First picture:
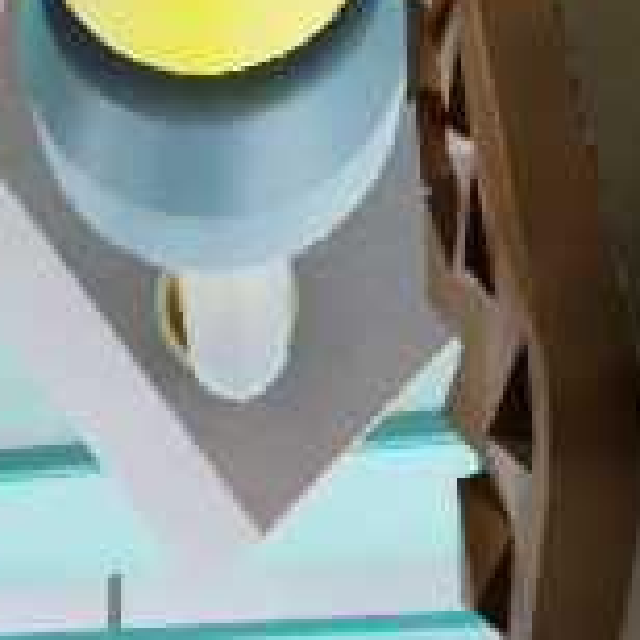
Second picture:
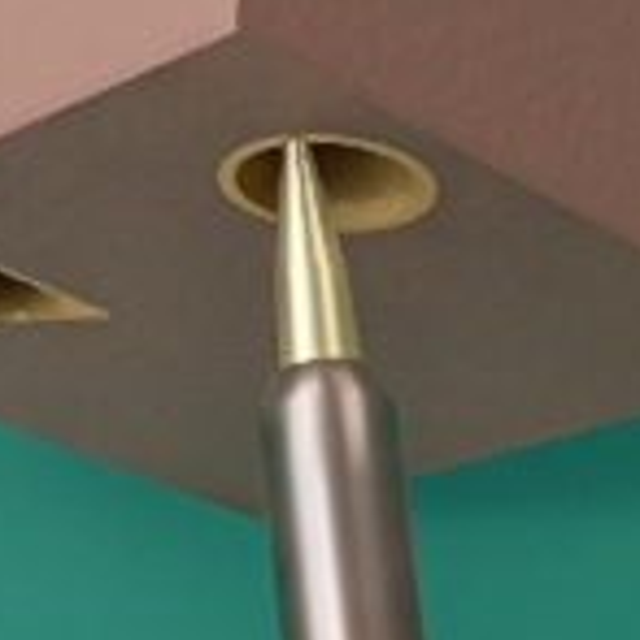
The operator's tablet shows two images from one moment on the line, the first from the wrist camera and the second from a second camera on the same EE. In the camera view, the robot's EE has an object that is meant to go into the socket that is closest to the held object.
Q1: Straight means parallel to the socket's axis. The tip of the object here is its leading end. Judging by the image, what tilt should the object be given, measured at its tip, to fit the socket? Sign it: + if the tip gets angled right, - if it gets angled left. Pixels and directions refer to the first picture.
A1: -10°
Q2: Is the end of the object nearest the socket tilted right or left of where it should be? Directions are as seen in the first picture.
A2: right
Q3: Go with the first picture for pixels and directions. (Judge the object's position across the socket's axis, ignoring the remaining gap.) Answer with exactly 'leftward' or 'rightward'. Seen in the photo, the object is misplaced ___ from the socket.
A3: rightward
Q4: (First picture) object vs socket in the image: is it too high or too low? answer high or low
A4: low
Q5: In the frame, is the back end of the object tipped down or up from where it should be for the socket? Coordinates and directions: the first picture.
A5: up
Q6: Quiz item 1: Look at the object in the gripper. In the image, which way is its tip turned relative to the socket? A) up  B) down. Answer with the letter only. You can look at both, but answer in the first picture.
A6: B
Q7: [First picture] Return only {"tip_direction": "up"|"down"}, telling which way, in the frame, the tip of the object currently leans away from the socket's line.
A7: {"tip_direction": "down"}
